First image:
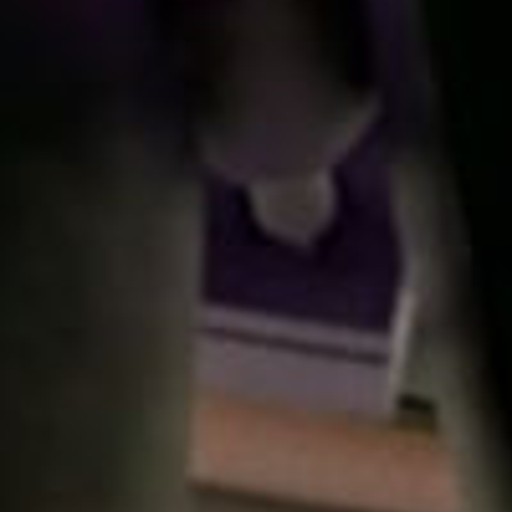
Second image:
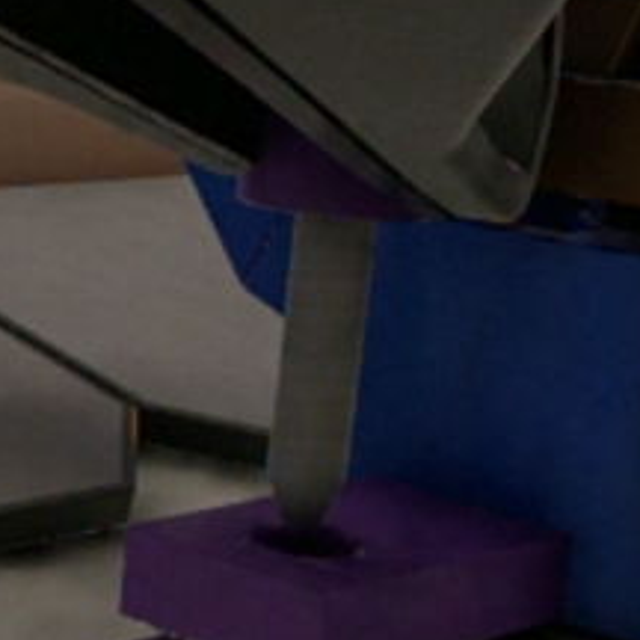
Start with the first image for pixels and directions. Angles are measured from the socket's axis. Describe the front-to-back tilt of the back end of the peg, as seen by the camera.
Leaning away from the camera
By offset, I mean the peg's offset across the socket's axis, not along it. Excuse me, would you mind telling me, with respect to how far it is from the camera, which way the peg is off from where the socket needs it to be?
Too near the camera
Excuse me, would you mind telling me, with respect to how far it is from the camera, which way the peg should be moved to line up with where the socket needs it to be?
Farther from the camera
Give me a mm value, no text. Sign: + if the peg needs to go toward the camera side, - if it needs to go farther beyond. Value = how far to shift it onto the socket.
-2.4
